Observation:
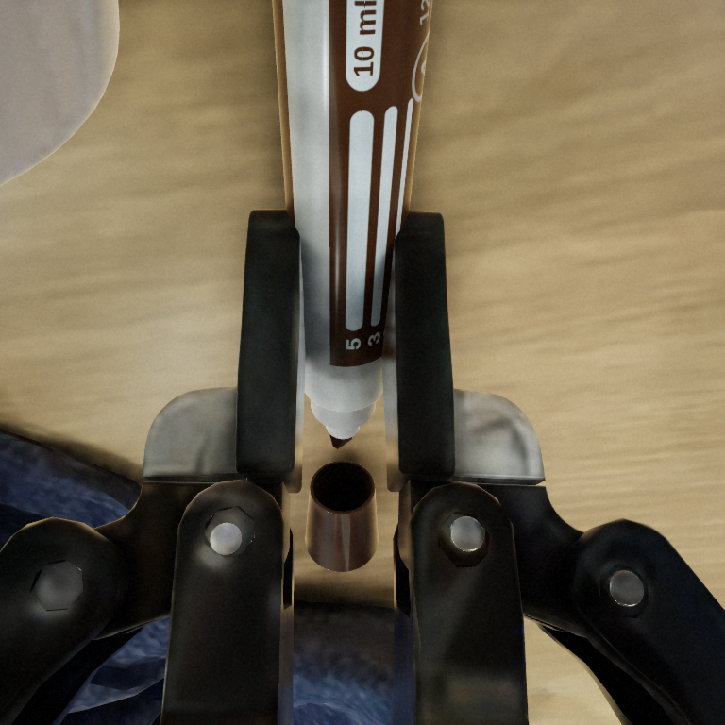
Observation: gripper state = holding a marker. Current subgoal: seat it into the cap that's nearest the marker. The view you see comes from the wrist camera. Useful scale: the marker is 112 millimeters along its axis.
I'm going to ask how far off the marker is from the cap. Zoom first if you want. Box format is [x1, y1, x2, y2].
[150, 260, 510, 620]
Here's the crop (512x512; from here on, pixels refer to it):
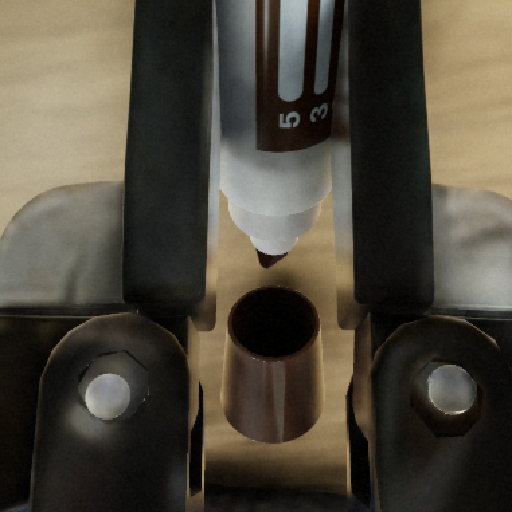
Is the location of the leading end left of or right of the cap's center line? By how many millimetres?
0 mm
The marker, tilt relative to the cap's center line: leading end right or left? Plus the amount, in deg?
0 deg
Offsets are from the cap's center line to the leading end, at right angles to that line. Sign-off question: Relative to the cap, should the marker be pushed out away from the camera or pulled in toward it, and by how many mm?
Out away from the camera, 6 mm
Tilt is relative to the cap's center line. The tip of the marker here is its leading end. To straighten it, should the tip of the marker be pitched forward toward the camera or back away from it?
The tip should be pitched forward toward the camera.
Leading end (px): (275, 261)
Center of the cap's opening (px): (273, 321)
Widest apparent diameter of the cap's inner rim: 85 px
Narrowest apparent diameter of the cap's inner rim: 69 px
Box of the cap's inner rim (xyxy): [231, 288, 316, 356]
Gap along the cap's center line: 22 mm
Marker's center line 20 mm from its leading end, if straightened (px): (277, 163)
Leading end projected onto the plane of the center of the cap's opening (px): (274, 350)
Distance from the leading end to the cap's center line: 6 mm
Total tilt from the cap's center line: 3 deg
